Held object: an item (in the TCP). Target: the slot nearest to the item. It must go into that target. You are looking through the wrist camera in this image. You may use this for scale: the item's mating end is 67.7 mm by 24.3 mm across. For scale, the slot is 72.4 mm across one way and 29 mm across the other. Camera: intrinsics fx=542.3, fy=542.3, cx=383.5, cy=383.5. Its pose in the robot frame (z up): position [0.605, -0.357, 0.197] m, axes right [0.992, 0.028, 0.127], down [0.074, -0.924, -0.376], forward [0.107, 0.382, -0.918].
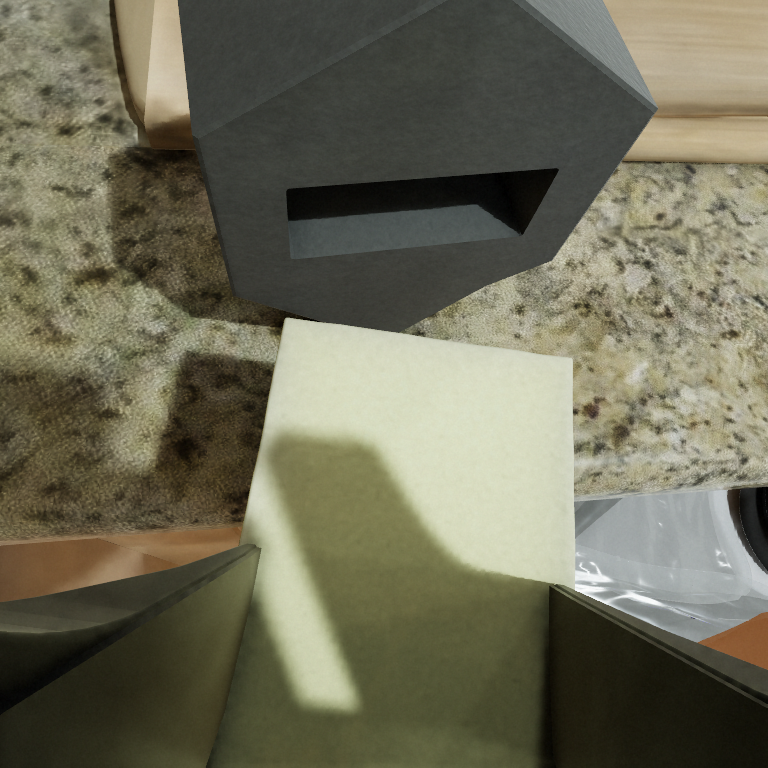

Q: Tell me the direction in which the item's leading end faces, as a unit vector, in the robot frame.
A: [0.09, 1.00, 0.03]
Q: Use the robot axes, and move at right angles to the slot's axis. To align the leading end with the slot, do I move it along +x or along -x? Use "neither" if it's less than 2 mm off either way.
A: +x
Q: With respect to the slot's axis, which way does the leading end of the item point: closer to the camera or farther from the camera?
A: farther
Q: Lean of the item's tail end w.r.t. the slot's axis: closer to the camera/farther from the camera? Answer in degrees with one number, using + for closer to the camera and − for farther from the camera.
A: +4
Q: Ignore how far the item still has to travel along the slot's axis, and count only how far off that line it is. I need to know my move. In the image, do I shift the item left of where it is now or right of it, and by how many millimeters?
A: Right of it, 8.7 mm
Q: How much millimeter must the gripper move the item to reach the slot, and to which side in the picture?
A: 8.7 mm to the right
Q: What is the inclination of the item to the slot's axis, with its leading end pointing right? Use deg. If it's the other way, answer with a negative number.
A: +18
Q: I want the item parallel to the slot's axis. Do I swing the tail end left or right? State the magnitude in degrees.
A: 18 degrees right
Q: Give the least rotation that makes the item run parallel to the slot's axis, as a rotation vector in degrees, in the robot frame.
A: [-2, 0, 19]
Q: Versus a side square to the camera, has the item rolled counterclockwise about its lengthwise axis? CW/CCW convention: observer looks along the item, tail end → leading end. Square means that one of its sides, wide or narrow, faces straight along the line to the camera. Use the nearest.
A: no
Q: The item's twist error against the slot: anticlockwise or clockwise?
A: The twist error is anticlockwise.
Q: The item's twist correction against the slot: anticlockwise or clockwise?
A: The twist correction is clockwise.
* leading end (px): x=423, y=356
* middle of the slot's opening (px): x=419, y=215
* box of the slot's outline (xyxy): [285, 167, 561, 259]
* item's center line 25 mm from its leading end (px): x=412, y=454
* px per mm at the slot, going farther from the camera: 2.2
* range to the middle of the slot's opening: 15.7 cm
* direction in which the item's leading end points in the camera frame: [0.12, -0.93, 0.36]
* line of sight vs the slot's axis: 54 degrees
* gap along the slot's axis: 41.4 mm
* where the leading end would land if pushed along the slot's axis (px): x=388, y=222
